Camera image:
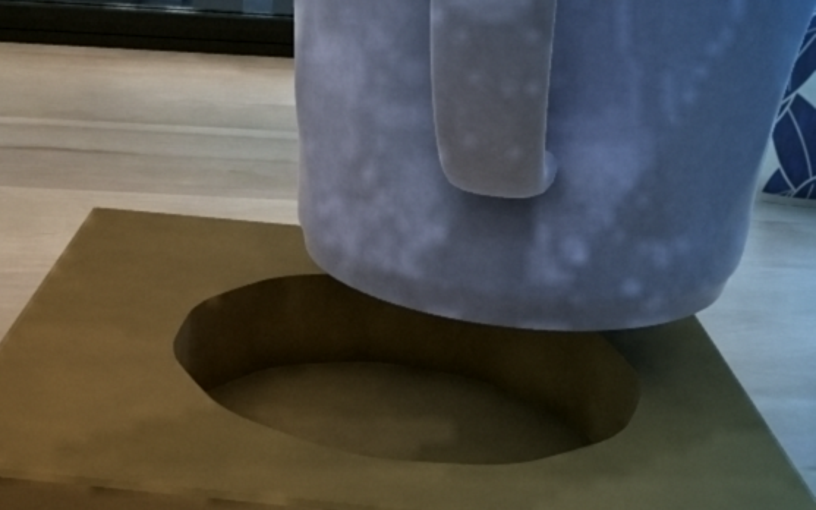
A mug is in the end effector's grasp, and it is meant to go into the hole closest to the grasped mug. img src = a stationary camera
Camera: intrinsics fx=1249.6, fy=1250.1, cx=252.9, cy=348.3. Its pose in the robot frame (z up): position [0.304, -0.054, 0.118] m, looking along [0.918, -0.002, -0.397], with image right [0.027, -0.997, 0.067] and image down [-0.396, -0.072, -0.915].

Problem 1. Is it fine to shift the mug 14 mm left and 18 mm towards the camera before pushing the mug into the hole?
Yes. It's already straight, so go ahead.

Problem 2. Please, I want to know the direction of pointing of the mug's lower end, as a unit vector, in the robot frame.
[0.00, -0.02, -1.00]

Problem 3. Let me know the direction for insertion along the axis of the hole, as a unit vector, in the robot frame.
[0.00, 0.00, -1.00]

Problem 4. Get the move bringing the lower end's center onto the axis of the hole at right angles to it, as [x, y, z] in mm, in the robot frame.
[-15.5, 17.2, 0.0]
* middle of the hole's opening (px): (404, 352)
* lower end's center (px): (509, 252)
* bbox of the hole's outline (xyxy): [174, 272, 640, 465]
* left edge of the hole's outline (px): (180, 321)
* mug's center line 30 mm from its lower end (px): (533, 69)
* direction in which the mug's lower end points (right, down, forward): [-0.04, 0.92, 0.40]
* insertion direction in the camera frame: [-0.07, 0.92, 0.40]
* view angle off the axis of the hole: 67°

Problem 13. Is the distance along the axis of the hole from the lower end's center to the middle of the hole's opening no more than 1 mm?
no
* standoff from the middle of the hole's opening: 13 mm
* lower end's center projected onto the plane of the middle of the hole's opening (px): (498, 323)
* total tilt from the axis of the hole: 1°
